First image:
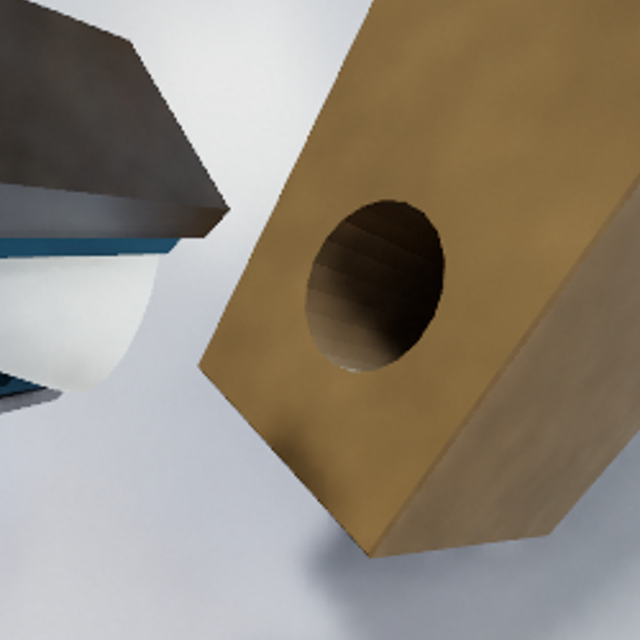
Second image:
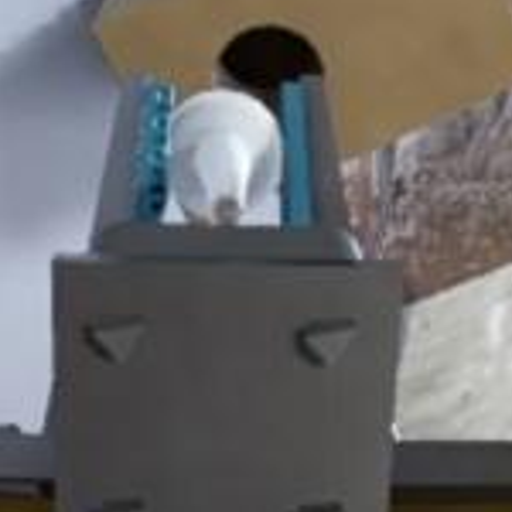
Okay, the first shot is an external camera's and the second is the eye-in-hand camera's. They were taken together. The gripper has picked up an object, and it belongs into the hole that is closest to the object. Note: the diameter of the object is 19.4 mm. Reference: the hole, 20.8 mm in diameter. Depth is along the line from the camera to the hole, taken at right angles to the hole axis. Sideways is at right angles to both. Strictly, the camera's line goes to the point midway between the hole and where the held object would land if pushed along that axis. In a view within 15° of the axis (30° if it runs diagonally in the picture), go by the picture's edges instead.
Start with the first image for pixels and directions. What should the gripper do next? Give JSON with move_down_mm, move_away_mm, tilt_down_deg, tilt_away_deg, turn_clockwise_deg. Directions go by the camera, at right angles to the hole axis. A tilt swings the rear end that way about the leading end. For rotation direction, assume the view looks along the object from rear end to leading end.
{"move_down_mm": -8.7, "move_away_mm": -3.2, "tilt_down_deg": 8, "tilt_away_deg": -8, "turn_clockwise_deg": 0}
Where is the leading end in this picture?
(104, 295)
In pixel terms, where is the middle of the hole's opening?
(368, 287)
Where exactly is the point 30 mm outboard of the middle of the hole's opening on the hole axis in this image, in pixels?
(171, 215)
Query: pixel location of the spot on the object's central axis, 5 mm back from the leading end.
(53, 274)
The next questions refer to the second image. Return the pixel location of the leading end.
(221, 149)
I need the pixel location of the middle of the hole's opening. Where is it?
(269, 79)
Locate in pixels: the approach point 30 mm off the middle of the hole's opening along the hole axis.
(274, 124)
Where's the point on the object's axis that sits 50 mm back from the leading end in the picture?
(225, 188)
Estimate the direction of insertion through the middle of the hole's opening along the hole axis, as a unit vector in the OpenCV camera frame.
[0.01, -0.30, 0.95]
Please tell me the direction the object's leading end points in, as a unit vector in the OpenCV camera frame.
[0.00, -0.10, 1.00]
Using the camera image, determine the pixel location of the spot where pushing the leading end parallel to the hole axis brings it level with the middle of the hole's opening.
(222, 97)
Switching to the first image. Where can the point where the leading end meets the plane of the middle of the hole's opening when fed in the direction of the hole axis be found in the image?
(329, 348)
